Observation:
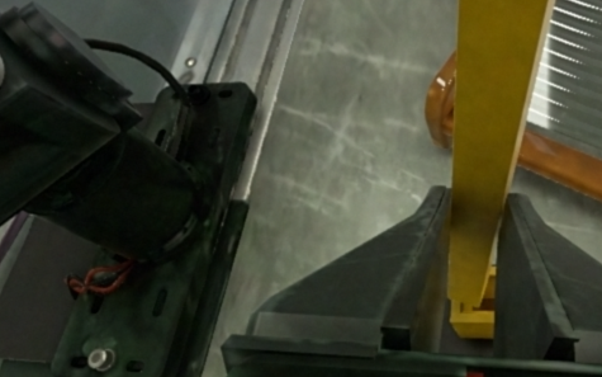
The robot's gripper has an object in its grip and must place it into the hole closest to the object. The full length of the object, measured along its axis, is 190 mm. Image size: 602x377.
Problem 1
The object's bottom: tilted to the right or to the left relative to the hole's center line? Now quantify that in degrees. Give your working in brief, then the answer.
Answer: Bottom at [467, 290]
50 mm back along its center line: [475, 234]
If it were straight, that would be at [448, 242]
The difference has a component of 28.4 px to the right
At about 3.03 px/mm, that's 28.4 / 3.03 = 9.4 mm
Its upper end leans asin(9.4 / 50) = 11° that way, so its bottom points to the left
Answer: left, 11°
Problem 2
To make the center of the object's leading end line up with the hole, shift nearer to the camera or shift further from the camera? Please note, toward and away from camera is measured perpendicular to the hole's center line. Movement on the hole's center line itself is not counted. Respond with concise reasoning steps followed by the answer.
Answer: Bottom at [467, 290], hole at [481, 293]
Gap along the axis ≈ 3.7 mm
Pushed straight in, it lands at [468, 293]
Its miss has a component of 4.5 px further from the camera
Scale that way ≈ 2.15 px/mm
Offset = 4.5 / 2.15 = 2.1 mm
Answer: nearer
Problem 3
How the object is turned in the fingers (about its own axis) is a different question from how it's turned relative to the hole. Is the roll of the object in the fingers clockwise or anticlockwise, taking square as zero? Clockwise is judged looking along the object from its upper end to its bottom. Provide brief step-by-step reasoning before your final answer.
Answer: Across its bottom, its midline runs from [453, 286] to [482, 295]
Square in the fingers, that would run from [452, 289] to [482, 291]
So it's rolled about 14° clockwise
Answer: clockwise
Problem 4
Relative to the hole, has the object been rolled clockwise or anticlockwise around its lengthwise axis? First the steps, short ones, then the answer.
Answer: Across its bottom, its midline runs from [453, 286] to [482, 295]
Matched to the hole, that would run from [452, 289] to [482, 291]
So it's rolled about 15° clockwise
Answer: clockwise
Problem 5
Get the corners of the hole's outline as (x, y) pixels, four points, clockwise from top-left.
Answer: [463, 275], [500, 275], [500, 312], [461, 312]
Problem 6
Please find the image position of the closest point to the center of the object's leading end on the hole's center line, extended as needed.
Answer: [480, 291]
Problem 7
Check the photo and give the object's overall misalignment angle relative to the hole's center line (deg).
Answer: 11°
